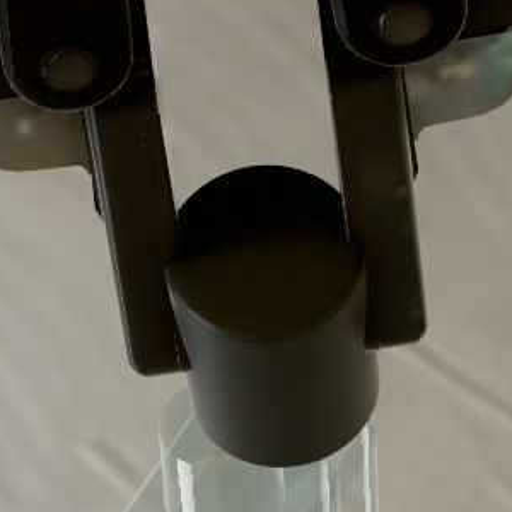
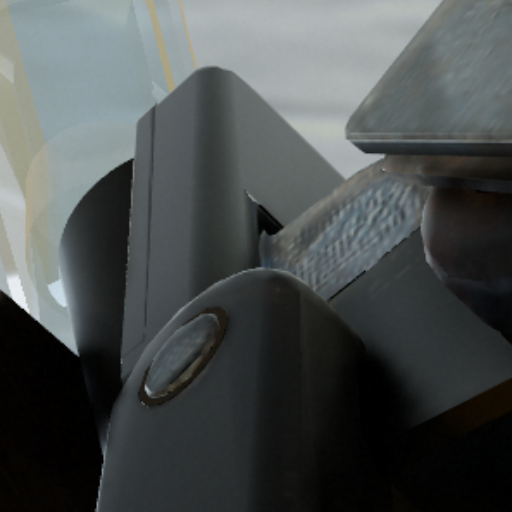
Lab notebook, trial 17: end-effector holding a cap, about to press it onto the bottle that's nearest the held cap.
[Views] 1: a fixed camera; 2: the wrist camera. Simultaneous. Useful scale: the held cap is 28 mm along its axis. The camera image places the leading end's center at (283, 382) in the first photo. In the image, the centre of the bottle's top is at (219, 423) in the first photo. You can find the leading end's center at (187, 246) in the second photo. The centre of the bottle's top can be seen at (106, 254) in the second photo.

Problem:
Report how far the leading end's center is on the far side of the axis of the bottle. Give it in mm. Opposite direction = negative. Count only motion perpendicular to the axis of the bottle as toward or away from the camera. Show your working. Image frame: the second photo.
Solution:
The second photo: leading end at (187, 246), bottle at (106, 254)
The first photo: leading end at (283, 382), bottle at (219, 423)
Let g be the gap along the axis, d the offset away from the second photo's camera, and s the offset to the right in the second photo
s ≈ 6.1 mm
In the second photo it looks 0.0 mm out along the axis: 0.45 g + 0.89 d - 0.04 s = 0.0
In the first photo it looks 3.7 mm out along the axis: 0.68 g - 0.59 d - 0.44 s = 3.7
Solving: g = 6.7 mm, d = -3.1 mm
=> -3.1
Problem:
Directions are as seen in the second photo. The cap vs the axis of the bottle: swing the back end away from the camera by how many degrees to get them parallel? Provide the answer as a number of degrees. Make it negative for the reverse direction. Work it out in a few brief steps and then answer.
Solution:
Leading end at (187, 246)
10 mm back along its center line: (218, 339)
If it were straight, that would be at (199, 312)
The difference has a component of 31.0 px farther from the camera
At about 12.98 px/mm, that's 31.0 / 12.98 = 2.4 mm
Its back end leans asin(2.4 / 10) = 14° that way, so its leading end points closer to the camera
=> -14
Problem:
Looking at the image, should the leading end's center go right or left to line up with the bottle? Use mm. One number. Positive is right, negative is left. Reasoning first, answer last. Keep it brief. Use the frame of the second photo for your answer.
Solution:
Leading end at (187, 246), bottle at (106, 254)
Gap along the axis ≈ 6.7 mm
Pushed straight on, it lands at (180, 207)
Its miss has a component of 79.6 px right
Scale that way ≈ 13.11 px/mm
Offset = 79.6 / 13.11 = 6.1 mm
=> -6.1
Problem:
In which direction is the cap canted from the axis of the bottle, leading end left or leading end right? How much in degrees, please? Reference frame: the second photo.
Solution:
6 degrees left
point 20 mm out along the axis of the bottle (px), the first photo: (210, 287)
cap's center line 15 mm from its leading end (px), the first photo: (272, 310)
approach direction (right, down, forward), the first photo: [0.10, 0.68, 0.73]
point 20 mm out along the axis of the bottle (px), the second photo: (119, 388)
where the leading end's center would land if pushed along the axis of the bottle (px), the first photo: (286, 427)
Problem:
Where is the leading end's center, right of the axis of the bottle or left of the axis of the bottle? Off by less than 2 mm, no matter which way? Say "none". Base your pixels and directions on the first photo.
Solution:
right
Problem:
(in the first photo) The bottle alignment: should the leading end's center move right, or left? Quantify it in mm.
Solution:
6.7 mm left
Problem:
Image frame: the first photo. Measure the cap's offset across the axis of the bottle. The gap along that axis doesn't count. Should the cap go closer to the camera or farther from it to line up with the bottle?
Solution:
Farther
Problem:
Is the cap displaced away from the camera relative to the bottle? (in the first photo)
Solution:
No
